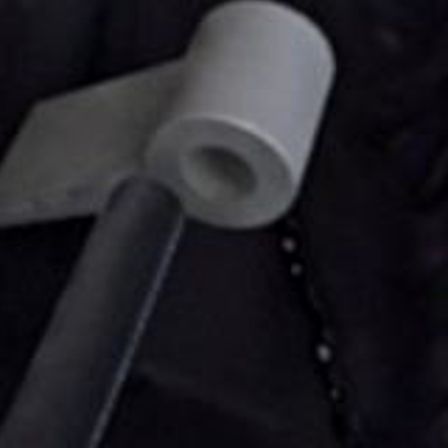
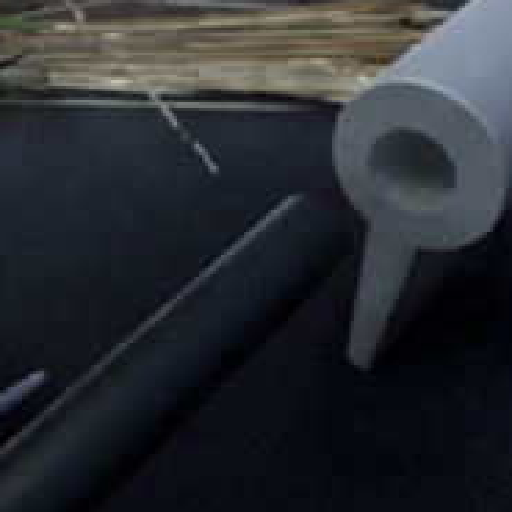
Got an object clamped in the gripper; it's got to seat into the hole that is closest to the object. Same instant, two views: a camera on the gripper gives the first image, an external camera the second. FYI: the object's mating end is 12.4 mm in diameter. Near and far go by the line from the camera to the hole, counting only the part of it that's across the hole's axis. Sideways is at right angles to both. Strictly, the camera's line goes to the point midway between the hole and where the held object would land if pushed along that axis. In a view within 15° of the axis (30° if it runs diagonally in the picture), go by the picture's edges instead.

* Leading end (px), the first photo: [147, 203]
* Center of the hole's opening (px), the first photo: [218, 174]
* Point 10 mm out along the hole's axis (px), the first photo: [202, 217]
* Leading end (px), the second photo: [316, 231]
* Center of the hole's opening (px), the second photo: [409, 173]
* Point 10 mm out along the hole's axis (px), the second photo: [367, 214]
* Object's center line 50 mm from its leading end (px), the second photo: [38, 489]
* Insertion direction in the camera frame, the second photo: [0.69, -0.63, 0.36]
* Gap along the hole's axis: 11 mm
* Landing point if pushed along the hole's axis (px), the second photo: [363, 188]
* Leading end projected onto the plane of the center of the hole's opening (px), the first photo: [168, 154]

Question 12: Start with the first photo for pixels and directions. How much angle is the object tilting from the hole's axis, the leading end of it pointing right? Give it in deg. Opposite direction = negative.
0

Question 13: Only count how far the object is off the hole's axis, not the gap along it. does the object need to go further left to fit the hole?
no

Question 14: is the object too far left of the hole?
yes

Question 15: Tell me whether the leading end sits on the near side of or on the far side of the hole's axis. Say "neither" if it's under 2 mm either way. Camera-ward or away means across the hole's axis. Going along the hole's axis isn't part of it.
neither
